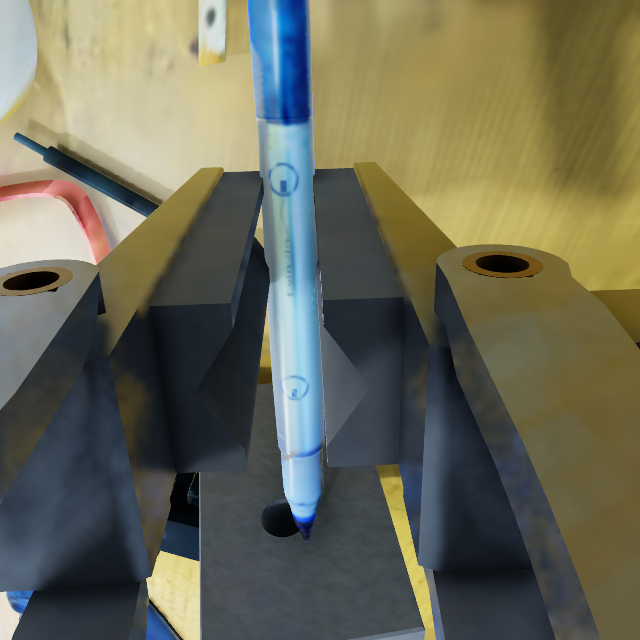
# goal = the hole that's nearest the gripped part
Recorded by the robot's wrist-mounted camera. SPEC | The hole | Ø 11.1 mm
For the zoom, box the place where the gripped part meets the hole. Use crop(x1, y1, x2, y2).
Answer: crop(250, 390, 490, 630)
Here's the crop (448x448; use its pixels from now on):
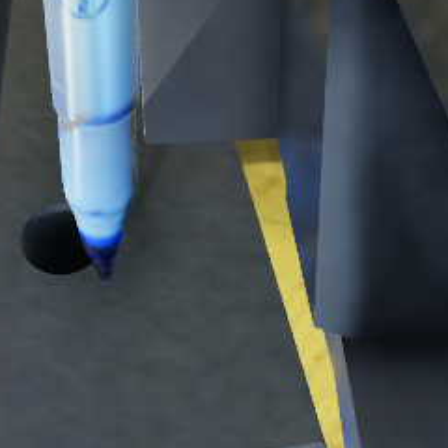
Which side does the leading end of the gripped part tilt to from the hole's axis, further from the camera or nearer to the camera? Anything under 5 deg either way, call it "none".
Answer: Nearer
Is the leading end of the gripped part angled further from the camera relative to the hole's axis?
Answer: No
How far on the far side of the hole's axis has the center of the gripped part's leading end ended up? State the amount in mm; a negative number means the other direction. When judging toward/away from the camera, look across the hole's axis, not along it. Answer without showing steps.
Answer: -8
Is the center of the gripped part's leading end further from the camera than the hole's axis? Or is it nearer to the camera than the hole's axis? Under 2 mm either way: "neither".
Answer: Nearer
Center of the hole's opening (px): (62, 238)
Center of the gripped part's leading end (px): (105, 282)
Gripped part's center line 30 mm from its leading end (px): (95, 87)
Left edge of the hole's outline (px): (20, 242)
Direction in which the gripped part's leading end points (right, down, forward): [0.03, 0.90, 0.43]
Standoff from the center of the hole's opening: 2 mm
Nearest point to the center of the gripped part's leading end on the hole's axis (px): (62, 230)
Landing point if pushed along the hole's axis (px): (105, 290)
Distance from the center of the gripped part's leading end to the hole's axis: 10 mm
